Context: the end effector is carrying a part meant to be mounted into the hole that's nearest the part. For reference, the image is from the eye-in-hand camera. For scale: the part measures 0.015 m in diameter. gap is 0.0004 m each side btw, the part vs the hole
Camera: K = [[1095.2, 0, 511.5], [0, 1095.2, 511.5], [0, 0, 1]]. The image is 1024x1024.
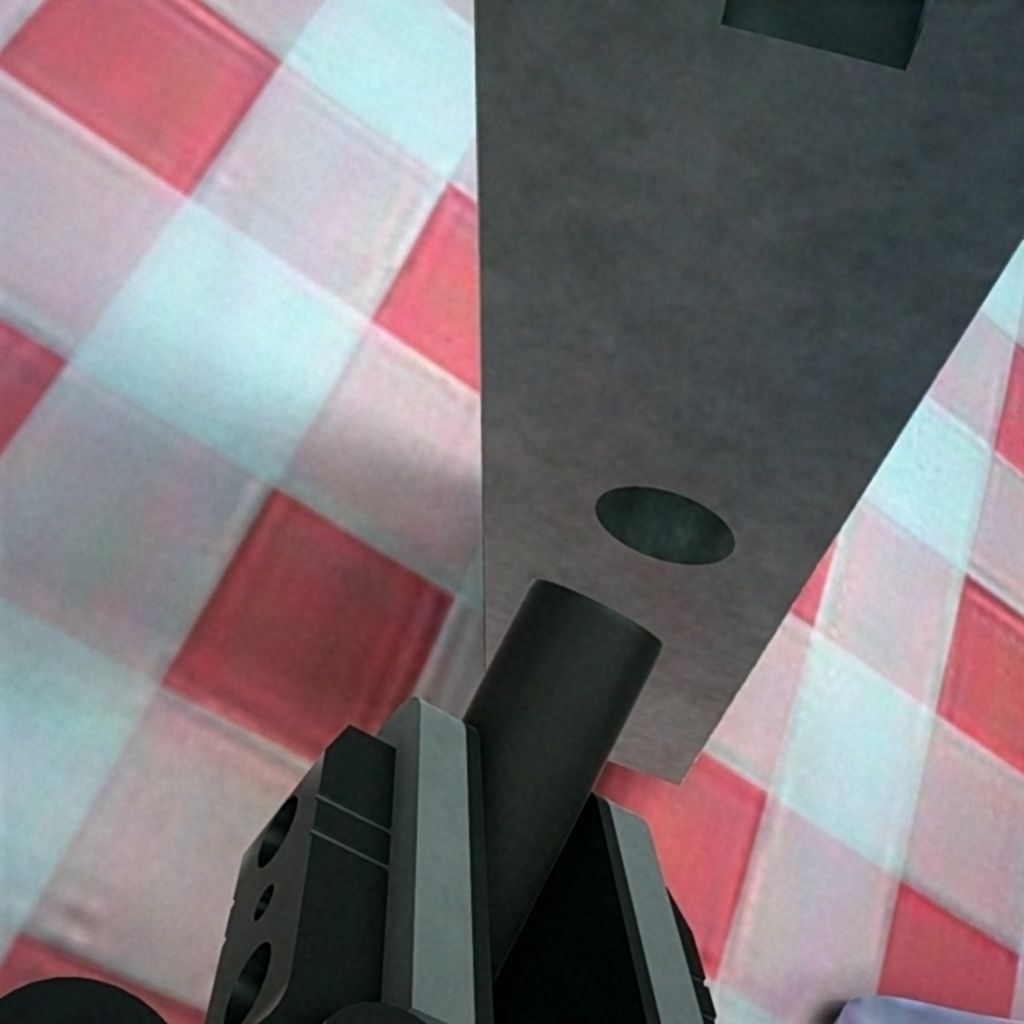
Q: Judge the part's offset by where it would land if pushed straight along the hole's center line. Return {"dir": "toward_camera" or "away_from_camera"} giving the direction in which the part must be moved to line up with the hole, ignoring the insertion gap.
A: {"dir": "away_from_camera"}
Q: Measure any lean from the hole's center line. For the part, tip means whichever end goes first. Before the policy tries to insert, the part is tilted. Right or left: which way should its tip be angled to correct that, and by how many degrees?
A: Left, 8 degrees
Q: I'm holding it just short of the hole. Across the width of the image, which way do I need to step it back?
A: To the right.
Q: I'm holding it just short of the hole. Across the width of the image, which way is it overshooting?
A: To the left.
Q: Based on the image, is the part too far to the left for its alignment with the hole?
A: Yes
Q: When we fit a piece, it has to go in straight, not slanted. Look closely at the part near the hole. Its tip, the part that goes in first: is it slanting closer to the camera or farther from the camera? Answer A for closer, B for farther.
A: A
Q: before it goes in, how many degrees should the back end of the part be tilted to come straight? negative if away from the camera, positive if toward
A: +15°
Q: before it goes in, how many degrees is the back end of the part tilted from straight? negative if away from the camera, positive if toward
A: -15°
